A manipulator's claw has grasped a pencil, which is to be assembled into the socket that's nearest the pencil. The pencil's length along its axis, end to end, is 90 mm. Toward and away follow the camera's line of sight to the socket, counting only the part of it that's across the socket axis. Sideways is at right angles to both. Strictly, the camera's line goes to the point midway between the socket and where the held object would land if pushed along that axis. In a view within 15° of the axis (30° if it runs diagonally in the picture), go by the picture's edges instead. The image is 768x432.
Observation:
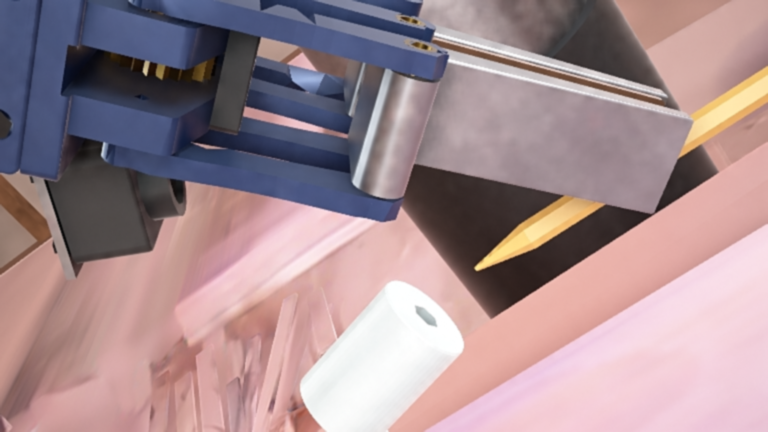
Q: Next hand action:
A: Tilt the pencil's rear end 14° to the left and 7° nearer to the camera, pivoting on its leading end. Move the pencil 1 mm to the left and 3 mm further from the camera. Then slide it straight in.
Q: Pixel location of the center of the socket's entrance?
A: [426, 316]
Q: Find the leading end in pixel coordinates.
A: [475, 269]
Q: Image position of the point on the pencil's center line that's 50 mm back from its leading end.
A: [669, 146]
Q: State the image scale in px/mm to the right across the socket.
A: 4.3
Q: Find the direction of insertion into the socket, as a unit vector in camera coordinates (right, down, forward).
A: [-0.63, 0.72, 0.30]
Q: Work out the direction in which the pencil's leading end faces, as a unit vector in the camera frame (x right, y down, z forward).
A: [-0.82, 0.54, 0.20]
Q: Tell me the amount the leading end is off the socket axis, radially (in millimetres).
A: 3 mm
